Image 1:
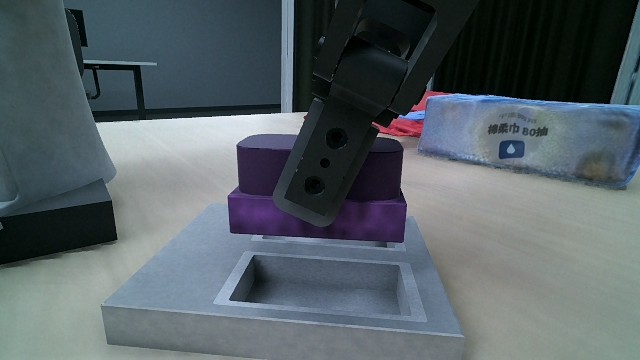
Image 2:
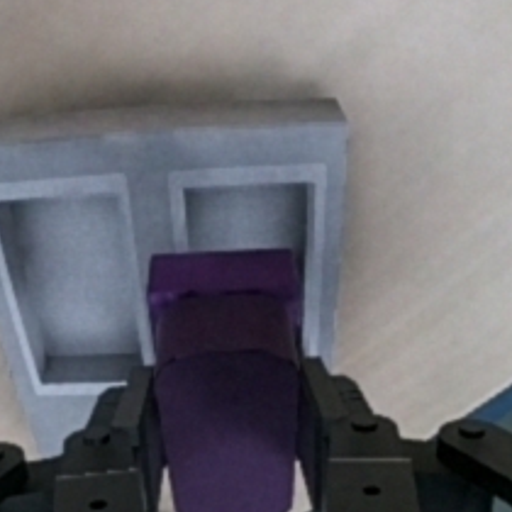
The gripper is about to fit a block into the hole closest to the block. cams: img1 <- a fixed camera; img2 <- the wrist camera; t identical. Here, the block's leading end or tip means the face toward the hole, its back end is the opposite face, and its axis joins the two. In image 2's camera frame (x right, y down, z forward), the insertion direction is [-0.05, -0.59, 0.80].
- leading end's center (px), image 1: (319, 220)
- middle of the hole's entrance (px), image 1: (322, 281)
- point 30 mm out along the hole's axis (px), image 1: (325, 211)
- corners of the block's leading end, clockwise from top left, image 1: (253, 203), (394, 209), (403, 243), (229, 234)
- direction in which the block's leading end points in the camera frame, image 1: [-0.01, 0.95, 0.30]
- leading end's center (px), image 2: (225, 353)
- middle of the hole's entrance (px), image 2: (250, 290)
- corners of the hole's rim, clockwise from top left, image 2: (179, 187), (315, 181), (307, 373), (196, 379)
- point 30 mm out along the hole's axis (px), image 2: (257, 364)
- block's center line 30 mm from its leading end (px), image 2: (230, 446)
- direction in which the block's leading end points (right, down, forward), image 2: [-0.06, -0.61, 0.79]
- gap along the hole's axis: 22.5 mm
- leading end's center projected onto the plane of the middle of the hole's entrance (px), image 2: (223, 299)
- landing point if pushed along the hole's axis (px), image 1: (317, 270)

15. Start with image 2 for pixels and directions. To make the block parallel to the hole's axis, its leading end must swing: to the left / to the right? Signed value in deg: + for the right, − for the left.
0

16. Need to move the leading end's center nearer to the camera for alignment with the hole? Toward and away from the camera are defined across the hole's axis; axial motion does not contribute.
yes

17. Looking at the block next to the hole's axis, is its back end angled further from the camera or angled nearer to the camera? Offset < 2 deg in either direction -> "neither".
neither
